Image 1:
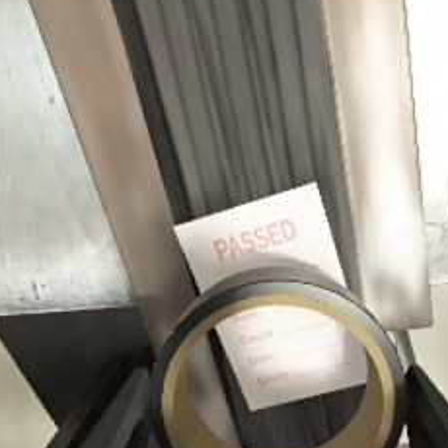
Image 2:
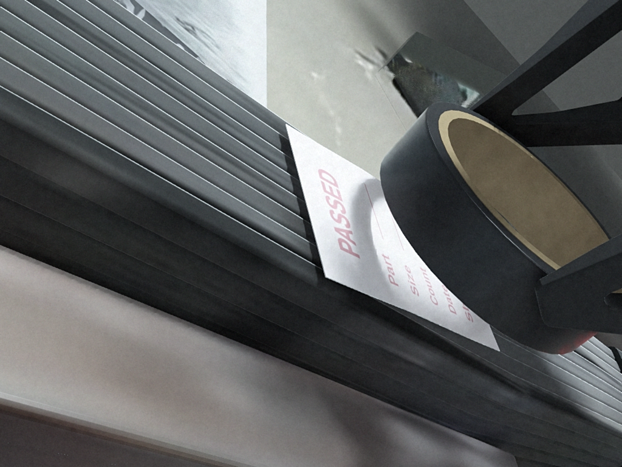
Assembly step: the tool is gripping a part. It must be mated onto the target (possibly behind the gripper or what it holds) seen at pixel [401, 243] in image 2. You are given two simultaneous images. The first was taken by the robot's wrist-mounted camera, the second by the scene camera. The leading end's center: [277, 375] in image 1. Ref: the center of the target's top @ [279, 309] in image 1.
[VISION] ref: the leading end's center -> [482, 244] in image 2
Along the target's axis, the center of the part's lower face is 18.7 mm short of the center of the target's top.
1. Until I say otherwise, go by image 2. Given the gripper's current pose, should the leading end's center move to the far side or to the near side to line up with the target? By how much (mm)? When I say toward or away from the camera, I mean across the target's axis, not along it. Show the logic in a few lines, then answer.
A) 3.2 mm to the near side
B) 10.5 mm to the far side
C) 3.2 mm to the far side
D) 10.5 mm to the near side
Image 2: leading end at [482, 244], target at [401, 243]
Image 1: leading end at [277, 375], target at [279, 309]
Let g be the gap along the axis, d the offset away from image 2's camera, and s the offset downward in image 2
s ≈ 14.2 mm
In image 2 it looks 21.2 mm out along the axis: 0.93 g + 0.38 d - 0.01 s = 21.2
In image 1 it looks 0.1 mm across the axis (right is positive): 0.81 d - 0.59 s = 0.1
Solving: g = 18.7 mm, d = 10.5 mm
Answer: D
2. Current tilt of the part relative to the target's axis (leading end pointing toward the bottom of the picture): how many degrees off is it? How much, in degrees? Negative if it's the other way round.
+10
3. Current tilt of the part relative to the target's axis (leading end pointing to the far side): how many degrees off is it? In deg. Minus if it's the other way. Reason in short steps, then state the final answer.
If it were straight, the part would be seen about 73° from end-on
It's seen about 69° from end-on
Its tail end leans 73 - 69 = 4° to the near side, so its leading end points to the far side
Answer: +4
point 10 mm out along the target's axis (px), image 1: [279, 322]
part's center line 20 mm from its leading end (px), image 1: [278, 403]
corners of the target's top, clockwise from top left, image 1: [172, 226], [316, 181], [375, 382], [250, 412]
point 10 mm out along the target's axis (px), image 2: [425, 226]
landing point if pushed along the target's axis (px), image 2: [435, 273]
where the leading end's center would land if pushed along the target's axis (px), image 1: [278, 347]
